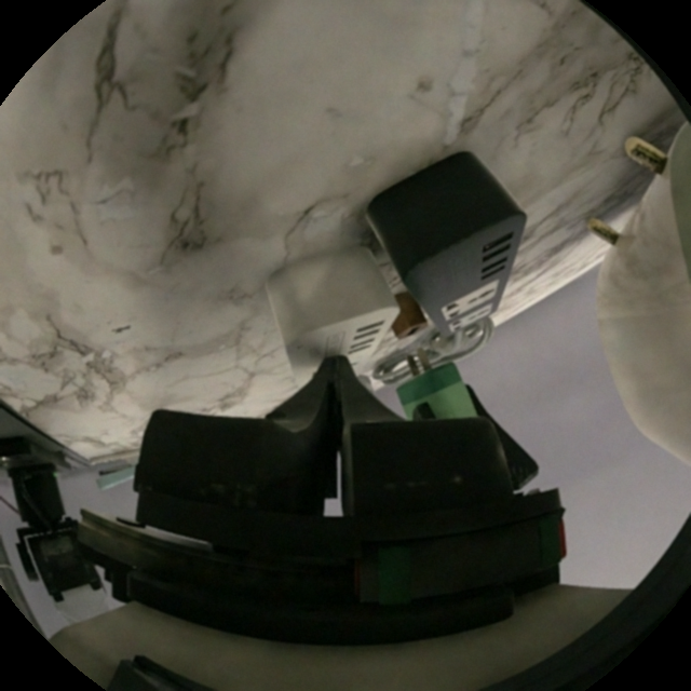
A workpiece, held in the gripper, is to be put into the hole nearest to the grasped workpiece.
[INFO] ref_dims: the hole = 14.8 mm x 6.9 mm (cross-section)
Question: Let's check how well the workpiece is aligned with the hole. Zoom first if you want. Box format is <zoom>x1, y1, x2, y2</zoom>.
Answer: <zoom>350, 300, 500, 450</zoom>
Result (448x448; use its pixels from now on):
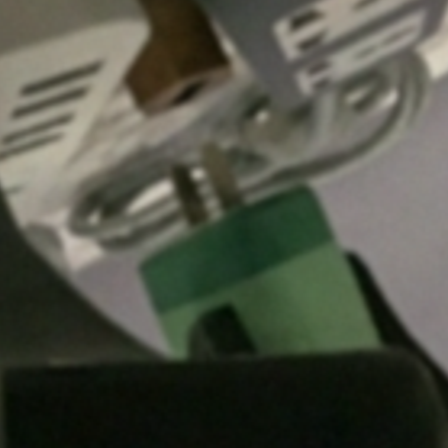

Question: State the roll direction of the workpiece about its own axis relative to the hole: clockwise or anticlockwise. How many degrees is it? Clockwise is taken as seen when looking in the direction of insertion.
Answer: clockwise, 13°

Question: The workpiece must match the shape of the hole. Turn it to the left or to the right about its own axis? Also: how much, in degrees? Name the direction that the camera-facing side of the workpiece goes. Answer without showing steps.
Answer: left, 13°

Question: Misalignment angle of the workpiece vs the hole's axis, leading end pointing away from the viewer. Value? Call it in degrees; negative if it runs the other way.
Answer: 0

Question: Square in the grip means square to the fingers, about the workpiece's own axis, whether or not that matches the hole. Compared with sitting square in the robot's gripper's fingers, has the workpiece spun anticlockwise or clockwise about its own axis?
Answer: clockwise

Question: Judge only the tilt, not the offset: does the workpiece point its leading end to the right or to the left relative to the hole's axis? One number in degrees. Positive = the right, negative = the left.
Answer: 1

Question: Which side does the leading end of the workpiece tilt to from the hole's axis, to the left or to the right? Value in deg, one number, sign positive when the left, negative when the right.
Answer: -1

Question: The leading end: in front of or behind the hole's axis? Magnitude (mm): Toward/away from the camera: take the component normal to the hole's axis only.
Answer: Unclear from this view: somewhere between 8 mm in front and 7 mm behind. I'd look again from closer, or from another side.

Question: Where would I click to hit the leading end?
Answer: (190, 153)

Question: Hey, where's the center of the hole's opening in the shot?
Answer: (188, 93)

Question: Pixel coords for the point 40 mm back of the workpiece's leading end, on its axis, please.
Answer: (261, 323)

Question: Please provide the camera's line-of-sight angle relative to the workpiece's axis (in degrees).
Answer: 81°

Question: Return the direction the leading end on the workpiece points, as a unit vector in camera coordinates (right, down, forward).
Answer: [-0.35, -0.90, 0.26]

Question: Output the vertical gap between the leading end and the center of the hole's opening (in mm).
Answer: 13 mm

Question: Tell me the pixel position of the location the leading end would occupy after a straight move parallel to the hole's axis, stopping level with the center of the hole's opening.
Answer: (166, 100)

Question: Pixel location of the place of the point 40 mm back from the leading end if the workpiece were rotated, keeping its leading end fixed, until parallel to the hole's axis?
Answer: (263, 322)
